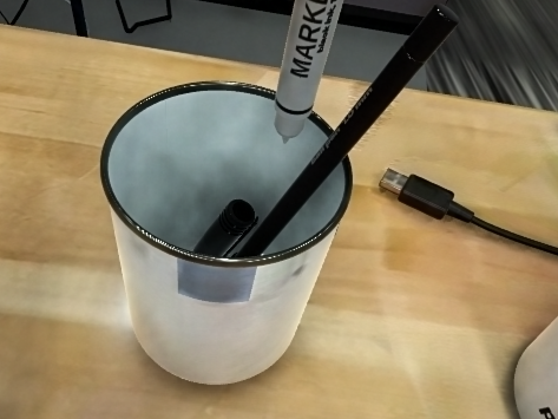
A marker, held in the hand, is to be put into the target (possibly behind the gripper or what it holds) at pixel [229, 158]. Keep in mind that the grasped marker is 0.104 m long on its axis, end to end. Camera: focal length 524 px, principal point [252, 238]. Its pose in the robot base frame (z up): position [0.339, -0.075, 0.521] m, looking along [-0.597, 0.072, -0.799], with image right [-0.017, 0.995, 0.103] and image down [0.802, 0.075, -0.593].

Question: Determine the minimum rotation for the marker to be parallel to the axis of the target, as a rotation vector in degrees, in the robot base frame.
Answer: [0, -5, 0]
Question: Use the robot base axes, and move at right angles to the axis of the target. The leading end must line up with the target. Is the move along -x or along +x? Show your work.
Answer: Move right ≈ -15.4 mm, along [0.09, 1.00, 0.00]
Move to the far side ≈ -7.3 mm, along [-1.00, 0.09, 0.00]
x: -15.4 × 0.09 + -7.3 × -1.0 = 5.9 mm
=> +x
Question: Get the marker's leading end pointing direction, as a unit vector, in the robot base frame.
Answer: [-0.10, -0.01, -1.00]
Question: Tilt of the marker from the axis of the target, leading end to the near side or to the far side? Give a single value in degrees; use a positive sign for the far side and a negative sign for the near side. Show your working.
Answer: Leading end at [284, 142]
30 mm back along its center line: [303, 62]
If it were straight, that would be at [302, 55]
The difference has a component of 6.6 px to the near side
At about 2.33 px/mm, that's 6.6 / 2.33 = 2.8 mm
Its rear end leans asin(2.8 / 30) = 5° that way, so its leading end points to the far side
=> 5
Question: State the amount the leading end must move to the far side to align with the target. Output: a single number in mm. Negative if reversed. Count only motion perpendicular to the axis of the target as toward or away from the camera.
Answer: -7.3
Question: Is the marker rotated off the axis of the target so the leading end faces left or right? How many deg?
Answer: left, 1 deg
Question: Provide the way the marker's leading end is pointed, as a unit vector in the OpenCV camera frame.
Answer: [-0.11, 0.51, 0.85]
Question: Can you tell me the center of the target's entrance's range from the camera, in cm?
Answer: 15.7 cm
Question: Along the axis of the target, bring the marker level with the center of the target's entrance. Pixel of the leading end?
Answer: [283, 149]
